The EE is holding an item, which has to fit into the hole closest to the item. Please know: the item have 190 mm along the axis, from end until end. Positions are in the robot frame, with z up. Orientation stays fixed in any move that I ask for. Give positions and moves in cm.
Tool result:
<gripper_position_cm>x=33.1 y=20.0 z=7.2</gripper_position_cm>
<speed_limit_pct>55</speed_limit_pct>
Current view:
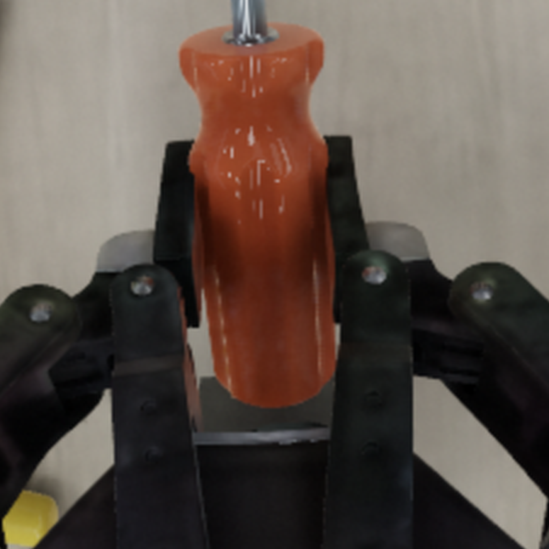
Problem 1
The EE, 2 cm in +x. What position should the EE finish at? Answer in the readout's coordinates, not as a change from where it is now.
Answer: x=35.1 y=20.0 z=7.2
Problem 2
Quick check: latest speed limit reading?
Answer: 55%
